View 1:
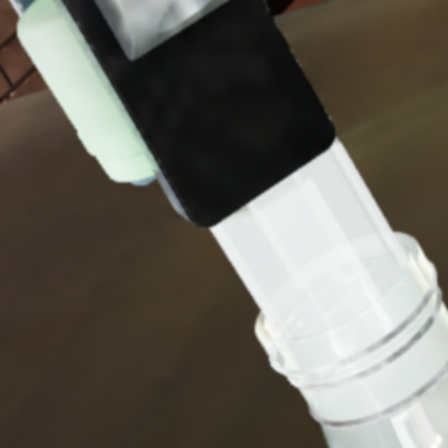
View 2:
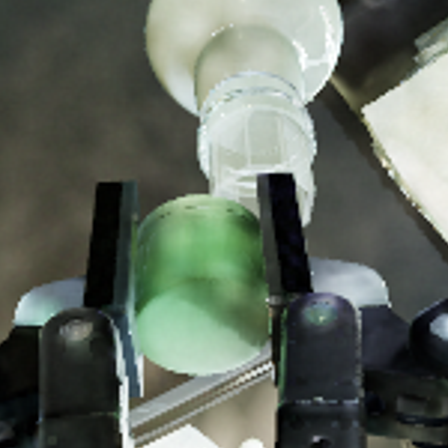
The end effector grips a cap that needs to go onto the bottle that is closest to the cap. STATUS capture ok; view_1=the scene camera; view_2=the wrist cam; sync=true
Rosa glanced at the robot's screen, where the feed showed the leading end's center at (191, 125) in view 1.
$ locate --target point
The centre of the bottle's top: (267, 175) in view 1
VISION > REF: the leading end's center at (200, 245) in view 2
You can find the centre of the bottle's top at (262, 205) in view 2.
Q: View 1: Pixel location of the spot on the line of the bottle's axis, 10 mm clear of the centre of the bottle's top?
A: (227, 109)
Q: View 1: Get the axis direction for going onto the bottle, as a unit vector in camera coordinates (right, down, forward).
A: [0.49, 0.77, 0.40]
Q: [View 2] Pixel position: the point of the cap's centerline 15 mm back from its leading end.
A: (201, 299)
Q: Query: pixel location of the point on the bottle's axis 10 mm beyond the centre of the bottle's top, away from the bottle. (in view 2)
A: (265, 238)
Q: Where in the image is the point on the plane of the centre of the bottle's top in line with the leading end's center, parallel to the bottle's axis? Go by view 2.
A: (200, 221)
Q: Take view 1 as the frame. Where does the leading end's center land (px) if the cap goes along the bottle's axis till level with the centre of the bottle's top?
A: (219, 171)
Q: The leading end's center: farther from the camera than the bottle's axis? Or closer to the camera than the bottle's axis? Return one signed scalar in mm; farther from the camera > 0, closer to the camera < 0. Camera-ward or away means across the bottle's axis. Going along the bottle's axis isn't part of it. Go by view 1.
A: 11.5
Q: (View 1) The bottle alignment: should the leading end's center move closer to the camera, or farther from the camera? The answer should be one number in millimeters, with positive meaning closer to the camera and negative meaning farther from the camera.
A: 11.5
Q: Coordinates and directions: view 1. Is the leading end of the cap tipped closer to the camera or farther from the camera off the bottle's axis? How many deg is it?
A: 0°
